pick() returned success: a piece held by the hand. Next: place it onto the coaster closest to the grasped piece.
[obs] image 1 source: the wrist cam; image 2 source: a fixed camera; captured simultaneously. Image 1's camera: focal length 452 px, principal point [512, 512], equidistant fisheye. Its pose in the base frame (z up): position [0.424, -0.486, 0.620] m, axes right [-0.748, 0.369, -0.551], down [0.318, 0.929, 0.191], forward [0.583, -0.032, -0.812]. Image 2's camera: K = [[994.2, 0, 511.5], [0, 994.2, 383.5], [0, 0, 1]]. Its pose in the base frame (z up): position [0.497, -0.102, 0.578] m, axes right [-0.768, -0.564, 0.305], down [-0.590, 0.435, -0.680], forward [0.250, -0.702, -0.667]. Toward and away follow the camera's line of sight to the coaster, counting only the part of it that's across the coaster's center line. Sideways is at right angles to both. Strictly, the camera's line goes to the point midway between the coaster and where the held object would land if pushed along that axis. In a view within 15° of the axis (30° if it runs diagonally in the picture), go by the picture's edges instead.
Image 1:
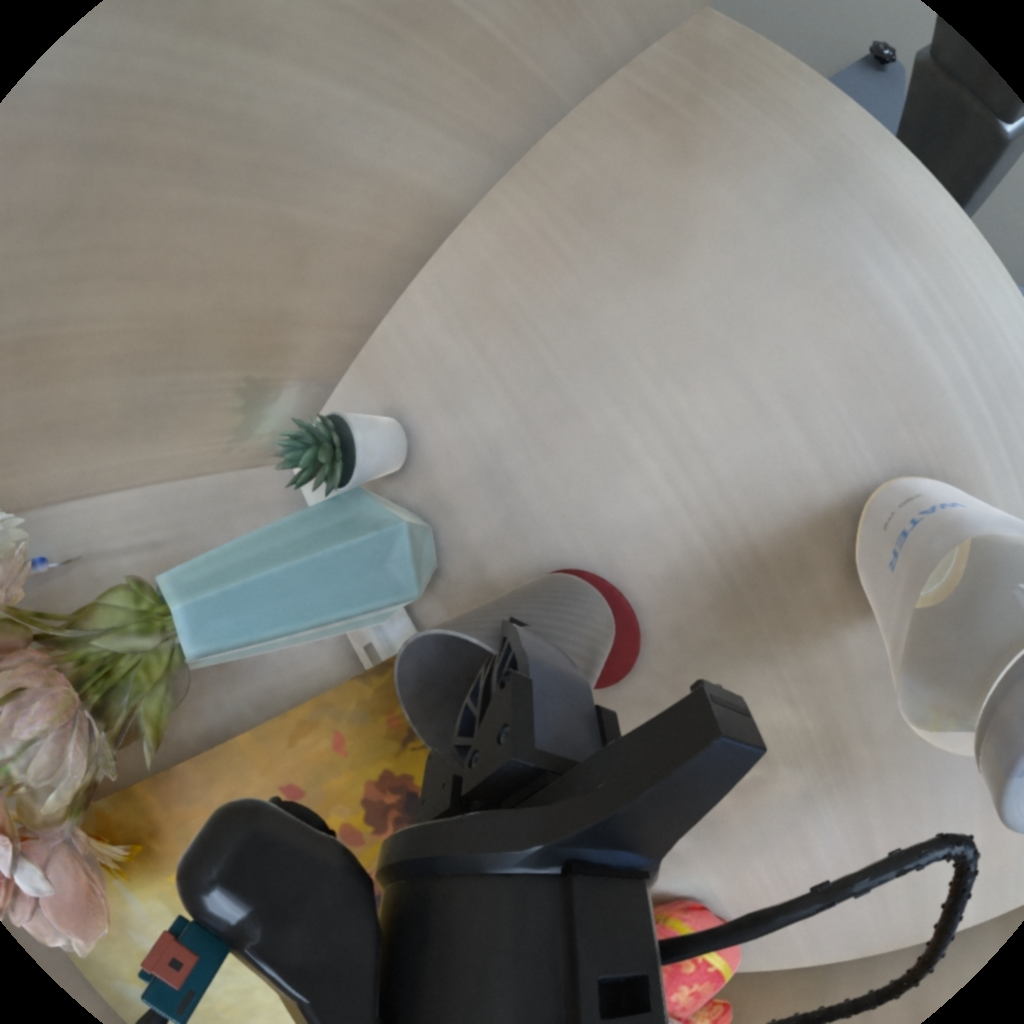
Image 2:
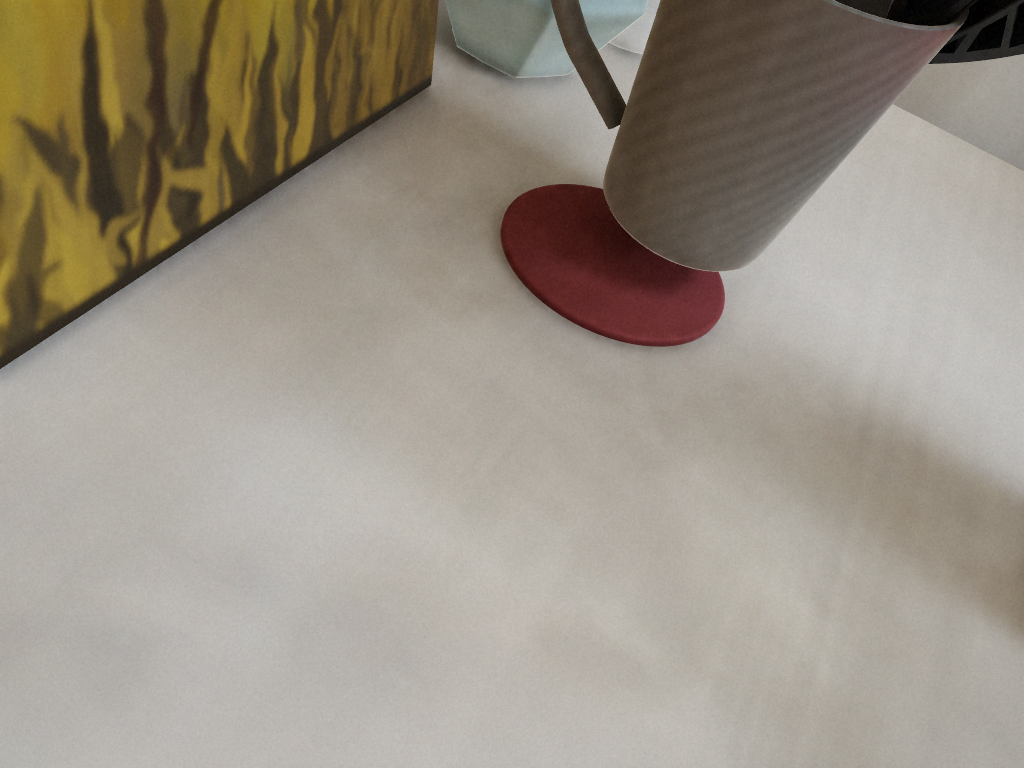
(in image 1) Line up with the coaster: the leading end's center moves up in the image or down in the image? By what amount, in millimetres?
down, 10.2 mm
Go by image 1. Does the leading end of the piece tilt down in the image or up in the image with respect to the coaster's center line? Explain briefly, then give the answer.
Leading end at [566, 620]
20 mm back along its center line: [552, 635]
If it were straight, that would be at [550, 633]
The difference has a component of 1.9 px down in the image
At about 1.72 px/mm, that's 1.9 / 1.72 = 1.1 mm
Its rear end leans asin(1.1 / 20) = 3° that way, so its leading end points up in the image
Final answer: up
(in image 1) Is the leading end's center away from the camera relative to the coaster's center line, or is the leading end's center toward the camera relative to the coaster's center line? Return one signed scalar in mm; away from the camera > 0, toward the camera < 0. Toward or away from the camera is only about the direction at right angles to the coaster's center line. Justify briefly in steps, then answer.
Image 1: leading end at [566, 620], coaster at [576, 633]
Image 2: leading end at [681, 214], coaster at [616, 256]
Let g be the gap along the axis, d the offset away from image 1's camera, and s the offset downward in image 1
s ≈ -10.2 mm
In image 1 it looks -1.0 mm out along the axis: 0.6 g + 0.8 d + 0.02 s = -1.0
In image 2 it looks 24.1 mm out along the axis: 0.84 g - 0.08 d - 0.53 s = 24.1
Solving: g = 20.7 mm, d = -16.5 mm
Final answer: -16.5
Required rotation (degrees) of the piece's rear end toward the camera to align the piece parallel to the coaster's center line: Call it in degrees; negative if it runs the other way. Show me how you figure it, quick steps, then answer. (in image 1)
If it were straight, the piece would be seen about 37° from end-on
It's seen about 36° from end-on
Its rear end leans 37 - 36 = 1° toward the camera, so its leading end points away from the camera
Final answer: -1
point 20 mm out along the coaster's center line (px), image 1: [562, 646]
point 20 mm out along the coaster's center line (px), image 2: [637, 213]
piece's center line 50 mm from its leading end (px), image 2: [745, 99]
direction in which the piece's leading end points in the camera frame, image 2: [-0.30, 0.64, 0.71]
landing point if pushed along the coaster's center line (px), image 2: [659, 257]
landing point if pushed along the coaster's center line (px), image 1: [581, 608]
